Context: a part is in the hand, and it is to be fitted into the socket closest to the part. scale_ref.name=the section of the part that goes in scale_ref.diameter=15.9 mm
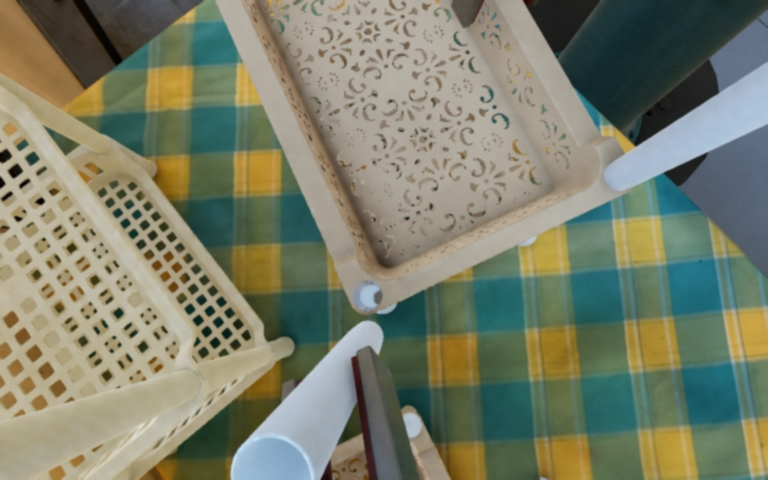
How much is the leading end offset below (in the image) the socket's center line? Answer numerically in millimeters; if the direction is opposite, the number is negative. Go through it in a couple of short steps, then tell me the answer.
Leading end at (368, 335), socket at (367, 295)
Gap along the axis ≈ 16.8 mm
Pushed straight in, it lands at (370, 333)
Its miss has a component of 37.9 px down in the image
Scale that way ≈ 1.9 px/mm
Offset = 37.9 / 1.9 = 19.9 mm
Answer: +19.9
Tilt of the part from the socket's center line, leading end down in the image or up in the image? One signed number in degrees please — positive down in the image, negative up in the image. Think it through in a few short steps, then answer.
Leading end at (368, 335)
50 mm back along its center line: (346, 368)
If it were straight, that would be at (360, 346)
The difference has a component of 22.2 px down in the image
At about 2.78 px/mm, that's 22.2 / 2.78 = 8.0 mm
Its back end leans asin(8.0 / 50) = 9° that way, so its leading end points up in the image
Answer: -9
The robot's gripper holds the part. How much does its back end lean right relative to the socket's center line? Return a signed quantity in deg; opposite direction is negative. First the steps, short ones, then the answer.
Leading end at (368, 335)
50 mm back along its center line: (346, 368)
If it were straight, that would be at (360, 346)
The difference has a component of 13.7 px left
At about 2.69 px/mm, that's 13.7 / 2.69 = 5.1 mm
Its back end leans asin(5.1 / 50) = 6° that way, so its leading end points right
Answer: -6
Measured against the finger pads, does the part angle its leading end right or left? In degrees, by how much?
0°
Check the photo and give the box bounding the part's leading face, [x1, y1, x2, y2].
[353, 320, 383, 351]
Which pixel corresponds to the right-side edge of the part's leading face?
(383, 336)
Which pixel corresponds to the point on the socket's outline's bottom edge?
(367, 311)
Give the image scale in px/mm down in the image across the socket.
1.9
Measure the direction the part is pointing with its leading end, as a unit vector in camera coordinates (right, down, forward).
[0.12, -0.01, 0.99]
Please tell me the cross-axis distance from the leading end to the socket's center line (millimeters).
20.0 mm
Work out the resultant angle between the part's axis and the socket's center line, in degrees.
11°
